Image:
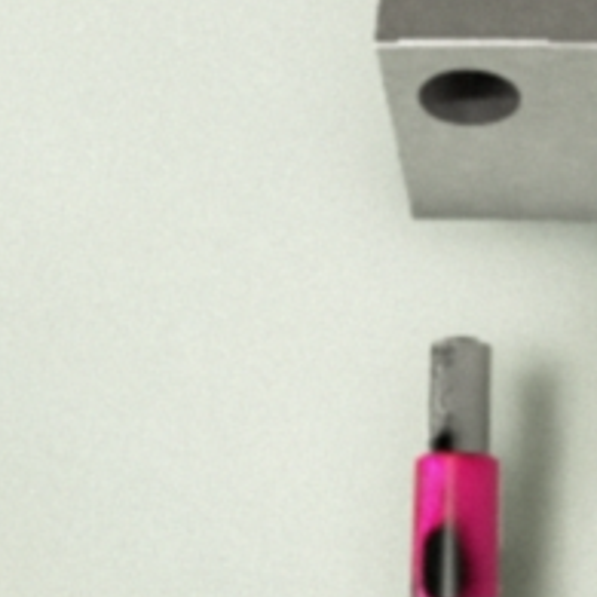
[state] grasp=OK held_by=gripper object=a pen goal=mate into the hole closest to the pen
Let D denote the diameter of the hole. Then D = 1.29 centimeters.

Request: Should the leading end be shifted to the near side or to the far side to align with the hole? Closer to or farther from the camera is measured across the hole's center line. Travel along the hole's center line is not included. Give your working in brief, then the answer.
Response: Leading end at (460, 341), hole at (469, 98)
Gap along the axis ≈ 34.7 mm
Pushed straight in, it lands at (472, 88)
Its miss has a component of 10.1 px to the near side
Scale that way ≈ 4.46 px/mm
Offset = 10.1 / 4.46 = 2.3 mm
Final answer: far side
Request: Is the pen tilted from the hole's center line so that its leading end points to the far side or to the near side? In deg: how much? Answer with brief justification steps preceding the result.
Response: If it were straight, the pen would be seen about 69° from end-on
It's seen about 77° from end-on
Its tail end leans 77 - 69 = 8° to the far side, so its leading end points to the near side
Final answer: near side, 8°
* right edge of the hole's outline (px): (521, 101)
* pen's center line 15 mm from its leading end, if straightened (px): (455, 471)
